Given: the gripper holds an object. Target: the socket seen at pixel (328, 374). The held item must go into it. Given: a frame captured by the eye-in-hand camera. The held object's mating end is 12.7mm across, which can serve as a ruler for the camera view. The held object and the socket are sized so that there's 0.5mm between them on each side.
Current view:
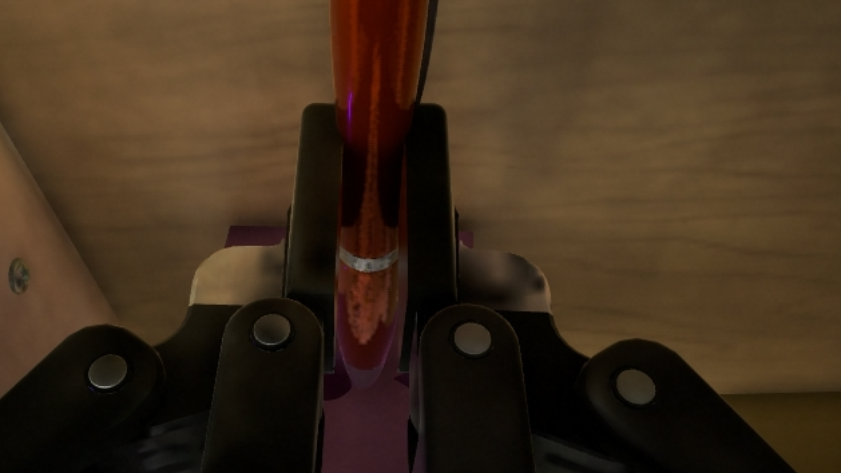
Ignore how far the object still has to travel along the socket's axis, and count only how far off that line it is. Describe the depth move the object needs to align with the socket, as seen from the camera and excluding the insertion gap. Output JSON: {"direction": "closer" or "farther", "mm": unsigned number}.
{"direction": "farther", "mm": 6.8}

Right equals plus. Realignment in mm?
-7.7 mm

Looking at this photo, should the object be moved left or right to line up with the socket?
It should be moved left.

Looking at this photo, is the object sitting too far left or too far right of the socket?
It's sitting too far right.

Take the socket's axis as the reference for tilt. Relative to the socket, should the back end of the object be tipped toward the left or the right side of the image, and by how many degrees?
Toward the left side, 6 degrees

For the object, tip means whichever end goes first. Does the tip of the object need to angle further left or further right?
Further right

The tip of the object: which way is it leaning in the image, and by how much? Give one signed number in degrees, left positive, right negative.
6°

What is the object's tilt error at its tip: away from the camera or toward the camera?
The tip is off by 2° away from the camera.
